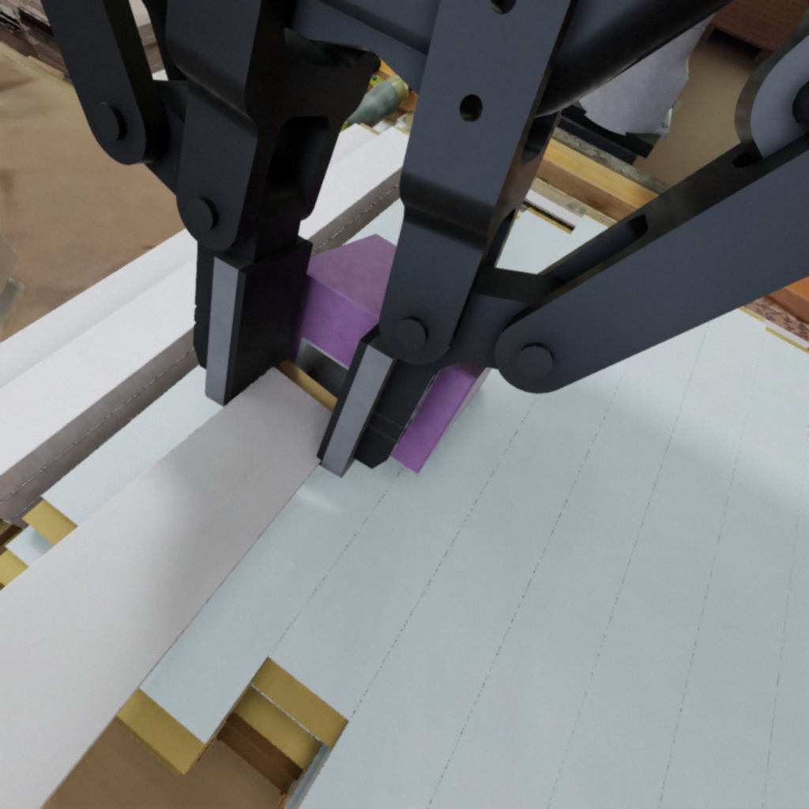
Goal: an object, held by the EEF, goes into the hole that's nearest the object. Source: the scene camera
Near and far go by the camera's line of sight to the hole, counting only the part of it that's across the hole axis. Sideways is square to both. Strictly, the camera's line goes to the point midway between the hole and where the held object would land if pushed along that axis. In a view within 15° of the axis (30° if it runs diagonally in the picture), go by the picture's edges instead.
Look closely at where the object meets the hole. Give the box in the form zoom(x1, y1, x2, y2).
zoom(0, 290, 460, 750)
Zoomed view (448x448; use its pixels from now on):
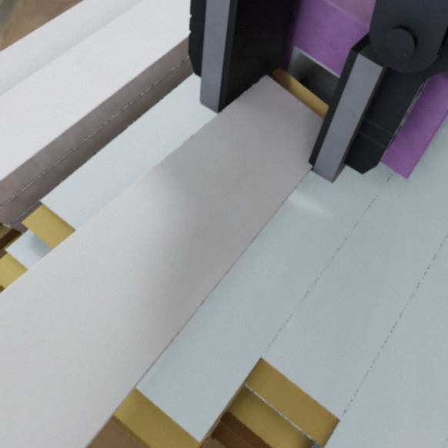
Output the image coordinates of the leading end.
(311, 99)
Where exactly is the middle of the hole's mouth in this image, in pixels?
(332, 95)
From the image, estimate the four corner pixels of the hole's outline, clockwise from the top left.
(298, 51), (380, 105), (364, 138), (289, 86)
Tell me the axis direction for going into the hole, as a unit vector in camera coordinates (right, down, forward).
[0.44, -0.47, 0.76]
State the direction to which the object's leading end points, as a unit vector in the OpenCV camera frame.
[0.39, -0.56, 0.73]
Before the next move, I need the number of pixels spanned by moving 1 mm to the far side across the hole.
2.7
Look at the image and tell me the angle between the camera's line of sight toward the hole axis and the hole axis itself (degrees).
45
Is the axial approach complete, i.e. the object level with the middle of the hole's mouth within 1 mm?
no
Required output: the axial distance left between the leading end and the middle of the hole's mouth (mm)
6.0
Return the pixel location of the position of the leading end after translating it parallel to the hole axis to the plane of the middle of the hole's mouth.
(324, 89)
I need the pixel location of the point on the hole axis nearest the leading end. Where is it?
(319, 105)
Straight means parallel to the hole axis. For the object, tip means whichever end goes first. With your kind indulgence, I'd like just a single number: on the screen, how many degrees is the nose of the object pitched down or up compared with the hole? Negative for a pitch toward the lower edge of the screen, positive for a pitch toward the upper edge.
+6°
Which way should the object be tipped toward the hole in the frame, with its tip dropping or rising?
dropping
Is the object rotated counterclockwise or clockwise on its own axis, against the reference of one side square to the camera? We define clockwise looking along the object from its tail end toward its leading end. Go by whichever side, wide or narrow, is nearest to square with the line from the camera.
counterclockwise
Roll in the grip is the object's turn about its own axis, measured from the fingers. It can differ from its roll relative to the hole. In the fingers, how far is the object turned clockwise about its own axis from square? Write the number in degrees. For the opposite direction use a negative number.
12
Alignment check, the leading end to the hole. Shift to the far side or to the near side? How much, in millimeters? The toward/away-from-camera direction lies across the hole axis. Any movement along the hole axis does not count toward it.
0.8 mm to the near side
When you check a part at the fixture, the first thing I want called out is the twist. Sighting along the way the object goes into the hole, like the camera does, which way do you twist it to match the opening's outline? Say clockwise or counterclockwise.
counterclockwise
